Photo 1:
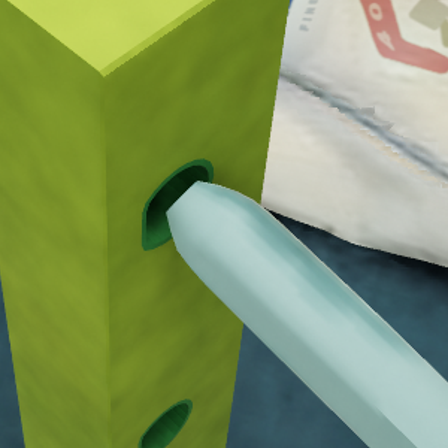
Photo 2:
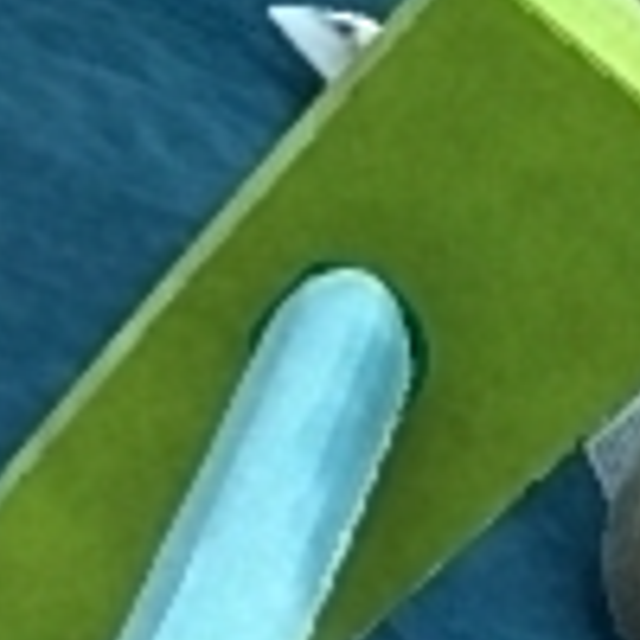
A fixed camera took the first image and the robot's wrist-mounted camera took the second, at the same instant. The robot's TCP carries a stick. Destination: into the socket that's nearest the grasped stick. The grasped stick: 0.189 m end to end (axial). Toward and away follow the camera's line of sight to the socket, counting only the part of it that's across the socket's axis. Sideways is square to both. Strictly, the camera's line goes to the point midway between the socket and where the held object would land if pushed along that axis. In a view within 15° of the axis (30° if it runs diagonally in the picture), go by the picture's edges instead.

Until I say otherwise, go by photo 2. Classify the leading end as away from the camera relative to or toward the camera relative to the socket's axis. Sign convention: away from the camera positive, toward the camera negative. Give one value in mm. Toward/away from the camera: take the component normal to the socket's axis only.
-7.5
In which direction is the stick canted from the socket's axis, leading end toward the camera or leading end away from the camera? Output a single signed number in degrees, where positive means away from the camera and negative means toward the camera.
-23
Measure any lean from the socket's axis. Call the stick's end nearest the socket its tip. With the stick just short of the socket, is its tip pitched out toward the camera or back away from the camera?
Out toward the camera
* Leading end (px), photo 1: [181, 196]
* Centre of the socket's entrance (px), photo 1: [173, 205]
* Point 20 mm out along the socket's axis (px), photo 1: [270, 284]
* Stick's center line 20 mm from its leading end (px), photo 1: [280, 292]
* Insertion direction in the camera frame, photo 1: [-0.65, -0.56, 0.51]
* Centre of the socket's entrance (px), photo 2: [336, 344]
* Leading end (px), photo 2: [359, 295]
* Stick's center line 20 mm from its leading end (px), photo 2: [294, 442]
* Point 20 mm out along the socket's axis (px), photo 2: [298, 431]
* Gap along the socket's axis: 3.4 mm
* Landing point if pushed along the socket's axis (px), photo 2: [365, 282]
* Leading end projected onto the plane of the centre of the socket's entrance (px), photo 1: [165, 183]
